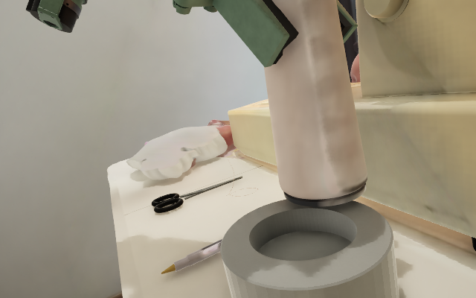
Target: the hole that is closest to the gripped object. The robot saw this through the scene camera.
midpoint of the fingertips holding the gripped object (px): [313, 45]
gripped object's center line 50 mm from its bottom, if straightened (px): [312, 117]
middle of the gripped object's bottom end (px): [323, 190]
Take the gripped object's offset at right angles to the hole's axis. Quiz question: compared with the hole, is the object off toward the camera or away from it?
Away from it
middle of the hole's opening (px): [300, 230]
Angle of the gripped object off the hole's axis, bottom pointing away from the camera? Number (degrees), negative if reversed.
0
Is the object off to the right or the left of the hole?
It's off to the right.
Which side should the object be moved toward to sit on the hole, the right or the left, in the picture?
left
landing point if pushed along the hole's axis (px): [324, 194]
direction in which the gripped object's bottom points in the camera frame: [0.20, 0.95, 0.22]
